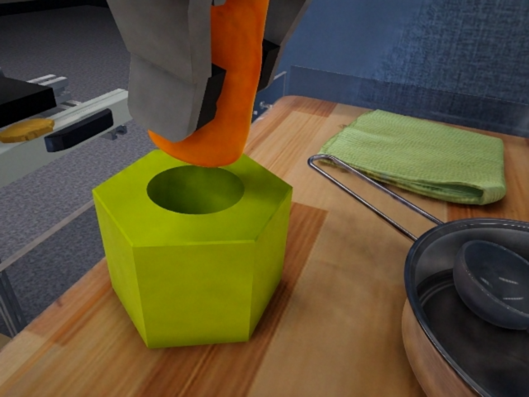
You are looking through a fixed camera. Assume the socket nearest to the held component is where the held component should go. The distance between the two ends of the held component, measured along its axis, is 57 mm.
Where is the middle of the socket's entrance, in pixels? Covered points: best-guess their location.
[196, 187]
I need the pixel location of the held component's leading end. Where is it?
[196, 139]
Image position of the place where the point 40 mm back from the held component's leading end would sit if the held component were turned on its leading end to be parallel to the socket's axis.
[192, 6]
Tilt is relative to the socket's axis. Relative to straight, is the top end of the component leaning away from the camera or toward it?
It leans 8 degrees toward the camera.
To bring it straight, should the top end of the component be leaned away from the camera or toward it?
Lean it 8 degrees away from the camera.
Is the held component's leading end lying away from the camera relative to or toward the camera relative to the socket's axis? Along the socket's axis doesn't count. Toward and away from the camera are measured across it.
away
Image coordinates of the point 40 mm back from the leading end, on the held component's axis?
[225, 16]
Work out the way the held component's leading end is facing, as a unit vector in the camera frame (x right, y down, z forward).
[-0.30, 0.74, 0.60]
